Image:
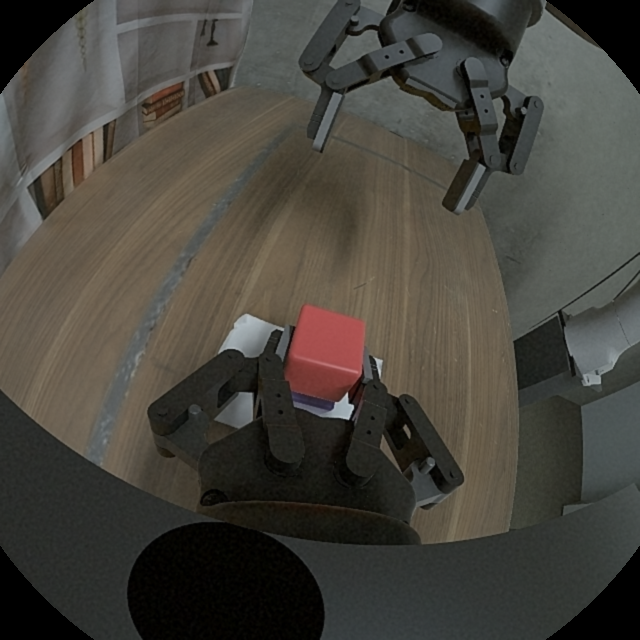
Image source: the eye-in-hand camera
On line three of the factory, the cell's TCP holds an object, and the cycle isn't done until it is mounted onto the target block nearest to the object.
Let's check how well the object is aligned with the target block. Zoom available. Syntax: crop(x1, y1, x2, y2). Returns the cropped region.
crop(250, 320, 380, 450)
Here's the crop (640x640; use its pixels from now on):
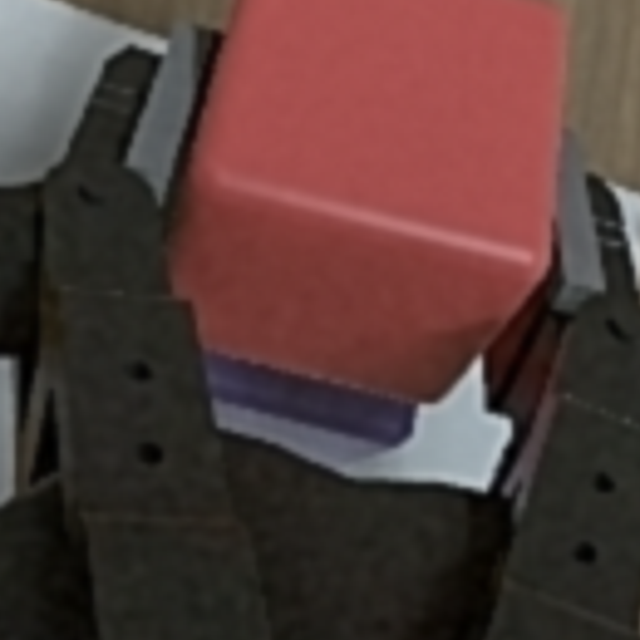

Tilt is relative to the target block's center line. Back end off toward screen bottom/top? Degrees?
Toward screen top, 12°

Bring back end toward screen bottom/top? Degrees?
Toward screen bottom, 12°

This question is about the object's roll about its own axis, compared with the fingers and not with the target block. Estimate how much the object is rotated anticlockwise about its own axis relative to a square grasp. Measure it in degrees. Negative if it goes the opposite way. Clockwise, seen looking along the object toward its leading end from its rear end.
0

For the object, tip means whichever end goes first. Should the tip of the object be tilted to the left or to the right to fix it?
The tip should be tilted to the left.

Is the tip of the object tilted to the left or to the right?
The tip is tilted to the right.

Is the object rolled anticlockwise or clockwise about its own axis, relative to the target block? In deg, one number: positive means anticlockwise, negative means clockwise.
0

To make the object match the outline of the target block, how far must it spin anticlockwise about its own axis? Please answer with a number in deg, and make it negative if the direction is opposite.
0
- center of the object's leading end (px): (319, 249)
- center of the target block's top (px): (313, 283)
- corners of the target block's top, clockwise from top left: (219, 125), (459, 201), (412, 443), (151, 370)
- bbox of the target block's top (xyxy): [151, 125, 459, 443]
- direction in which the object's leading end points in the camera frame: [-0.24, 0.62, 0.74]
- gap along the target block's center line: 14.5 mm
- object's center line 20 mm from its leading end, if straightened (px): (359, 206)
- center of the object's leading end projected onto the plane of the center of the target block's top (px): (294, 276)
